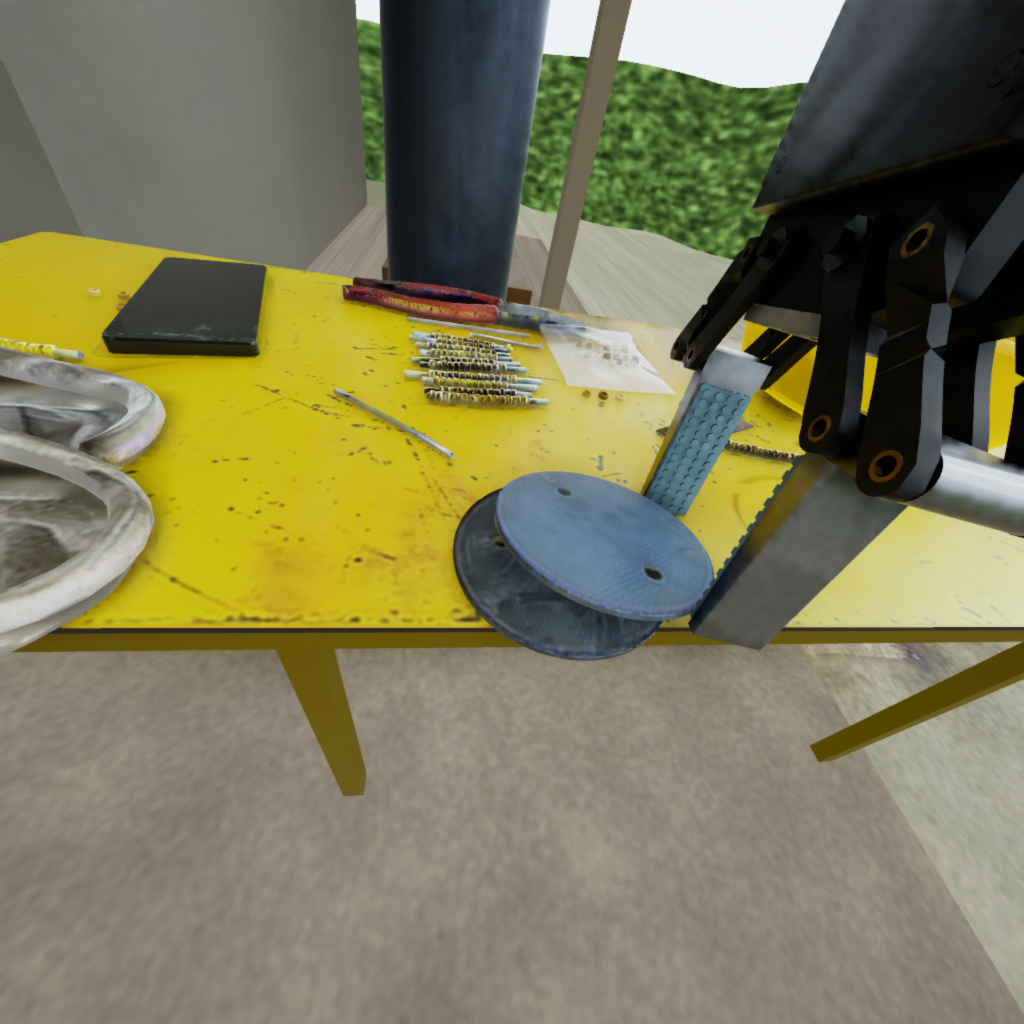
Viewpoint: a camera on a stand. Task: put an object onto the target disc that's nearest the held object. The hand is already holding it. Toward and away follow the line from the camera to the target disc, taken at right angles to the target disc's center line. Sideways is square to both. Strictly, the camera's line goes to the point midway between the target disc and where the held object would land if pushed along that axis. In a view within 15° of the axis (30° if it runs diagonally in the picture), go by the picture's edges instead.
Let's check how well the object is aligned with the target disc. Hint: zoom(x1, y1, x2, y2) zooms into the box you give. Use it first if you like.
zoom(390, 360, 830, 800)
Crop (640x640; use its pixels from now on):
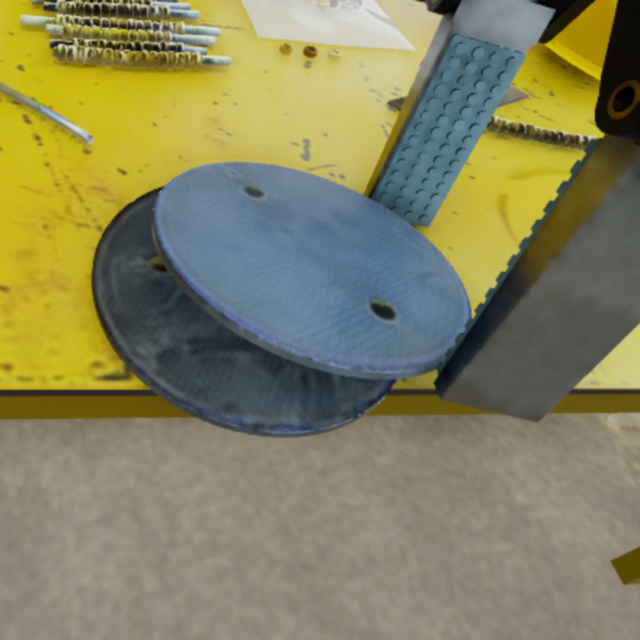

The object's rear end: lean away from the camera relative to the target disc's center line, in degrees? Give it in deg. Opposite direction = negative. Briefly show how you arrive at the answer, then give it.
If it were straight, the object would be seen about 49° from end-on
It's seen about 59° from end-on
Its rear end leans 59 - 49 = 10° away from the camera, so its lower end points toward the camera
Final answer: +10

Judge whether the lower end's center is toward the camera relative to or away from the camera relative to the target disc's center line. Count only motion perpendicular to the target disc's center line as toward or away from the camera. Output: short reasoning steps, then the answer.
Lower end at (308, 251), target disc at (252, 280)
Gap along the axis ≈ 9.5 mm
Pushed straight on, it lands at (297, 274)
Its miss has a component of 24.3 px away from the camera
Scale that way ≈ 2.52 px/mm
Offset = 24.3 / 2.52 = 9.6 mm
Final answer: away
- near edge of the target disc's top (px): (191, 410)
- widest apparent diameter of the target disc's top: 331 px
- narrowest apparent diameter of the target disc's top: 240 px
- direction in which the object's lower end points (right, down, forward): [-0.23, 0.81, 0.54]
